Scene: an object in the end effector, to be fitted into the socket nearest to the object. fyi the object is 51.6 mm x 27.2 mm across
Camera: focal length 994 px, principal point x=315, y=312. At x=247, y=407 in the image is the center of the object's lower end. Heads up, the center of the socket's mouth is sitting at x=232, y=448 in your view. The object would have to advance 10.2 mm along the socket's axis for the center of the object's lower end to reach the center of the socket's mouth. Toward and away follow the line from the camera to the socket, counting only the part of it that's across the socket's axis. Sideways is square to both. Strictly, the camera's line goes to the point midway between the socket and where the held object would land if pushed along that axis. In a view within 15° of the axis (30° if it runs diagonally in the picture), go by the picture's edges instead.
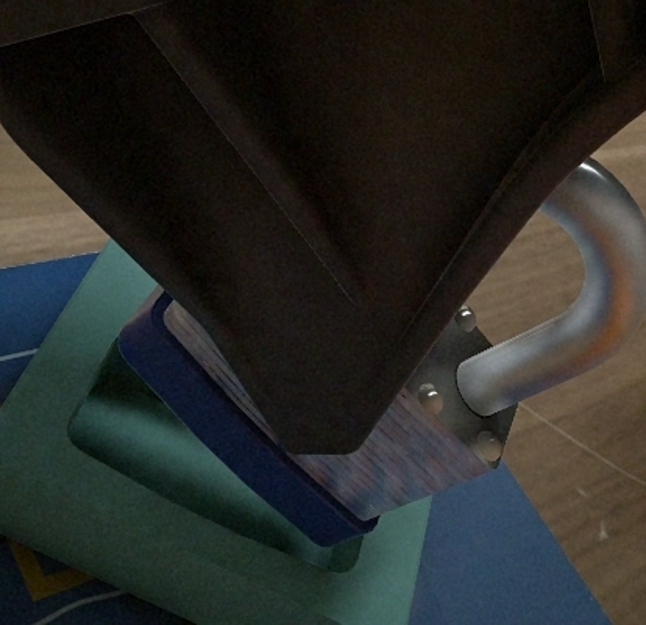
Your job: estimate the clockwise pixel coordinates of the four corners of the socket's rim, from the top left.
x=124, y=320, x=384, y=451, x=350, y=588, x=54, y=445
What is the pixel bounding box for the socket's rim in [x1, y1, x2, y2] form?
[54, 320, 384, 588]
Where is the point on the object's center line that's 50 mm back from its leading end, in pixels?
x=466, y=285
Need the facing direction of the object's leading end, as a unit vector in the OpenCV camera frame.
[-0.65, 0.40, 0.64]
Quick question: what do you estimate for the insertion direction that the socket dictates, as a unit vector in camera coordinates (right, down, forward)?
[-0.41, 0.60, 0.69]
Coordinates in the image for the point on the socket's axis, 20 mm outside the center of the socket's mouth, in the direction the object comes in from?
x=275, y=386
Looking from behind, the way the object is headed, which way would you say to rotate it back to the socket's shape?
Counterclockwise.
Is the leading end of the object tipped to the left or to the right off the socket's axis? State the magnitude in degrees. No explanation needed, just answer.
Left, 18 degrees
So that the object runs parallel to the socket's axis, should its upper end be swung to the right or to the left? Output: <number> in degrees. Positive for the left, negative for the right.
18
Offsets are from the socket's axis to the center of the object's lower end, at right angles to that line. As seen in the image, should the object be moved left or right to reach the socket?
Right
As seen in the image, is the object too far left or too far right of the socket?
Too far left
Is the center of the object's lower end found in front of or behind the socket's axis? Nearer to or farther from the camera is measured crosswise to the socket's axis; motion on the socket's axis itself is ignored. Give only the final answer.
Behind
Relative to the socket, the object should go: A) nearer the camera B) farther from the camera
A
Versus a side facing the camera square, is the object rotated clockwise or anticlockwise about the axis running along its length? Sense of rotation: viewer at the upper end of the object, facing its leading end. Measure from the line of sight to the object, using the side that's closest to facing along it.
Anticlockwise
